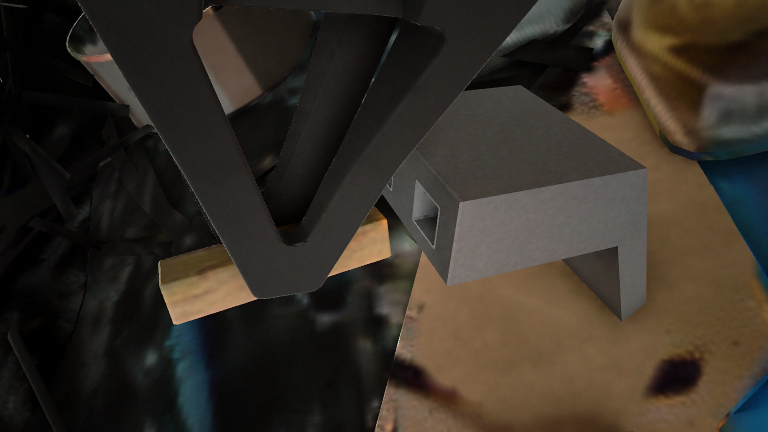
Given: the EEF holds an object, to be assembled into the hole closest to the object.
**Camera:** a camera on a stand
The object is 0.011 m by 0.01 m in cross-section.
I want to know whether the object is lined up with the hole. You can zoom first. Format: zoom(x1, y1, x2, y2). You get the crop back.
zoom(340, 150, 460, 270)
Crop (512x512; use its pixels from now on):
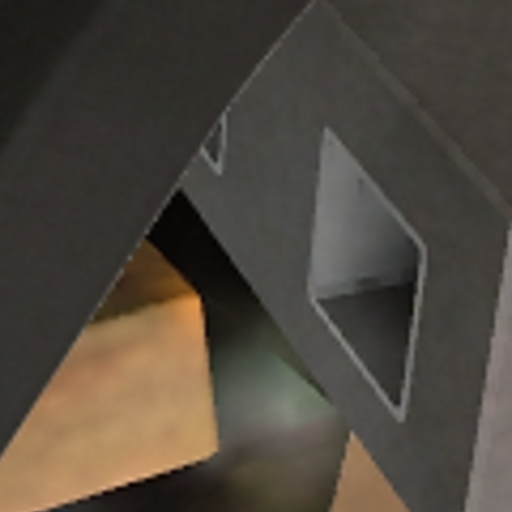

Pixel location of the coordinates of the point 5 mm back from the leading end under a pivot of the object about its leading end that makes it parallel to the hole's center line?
[88, 350]

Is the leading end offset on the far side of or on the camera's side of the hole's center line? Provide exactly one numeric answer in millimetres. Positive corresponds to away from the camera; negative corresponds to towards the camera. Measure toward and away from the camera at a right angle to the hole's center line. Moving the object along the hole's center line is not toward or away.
+0.8

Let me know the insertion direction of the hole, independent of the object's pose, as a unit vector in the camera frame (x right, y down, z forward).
[0.93, -0.17, 0.33]

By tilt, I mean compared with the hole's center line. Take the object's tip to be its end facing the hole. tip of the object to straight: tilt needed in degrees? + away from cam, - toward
+3°

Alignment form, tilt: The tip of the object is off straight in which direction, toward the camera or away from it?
The tip is off straight by 3° toward the camera.

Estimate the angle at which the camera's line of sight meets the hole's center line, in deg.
66

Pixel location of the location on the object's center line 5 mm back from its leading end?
[89, 359]

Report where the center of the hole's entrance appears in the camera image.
[363, 274]

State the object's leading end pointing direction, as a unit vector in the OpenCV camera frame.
[0.92, -0.27, 0.28]

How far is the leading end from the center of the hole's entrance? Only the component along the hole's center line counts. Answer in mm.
11.2 mm

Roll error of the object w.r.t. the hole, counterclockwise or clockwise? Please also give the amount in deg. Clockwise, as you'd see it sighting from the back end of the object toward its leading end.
10° counterclockwise

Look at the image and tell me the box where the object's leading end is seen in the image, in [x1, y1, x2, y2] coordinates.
[127, 214, 224, 458]

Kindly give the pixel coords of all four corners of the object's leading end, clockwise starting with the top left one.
[127, 214], [203, 294], [224, 458], [149, 369]

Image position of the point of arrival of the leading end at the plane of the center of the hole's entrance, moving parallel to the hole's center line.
[362, 298]

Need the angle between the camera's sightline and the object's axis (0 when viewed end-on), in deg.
74
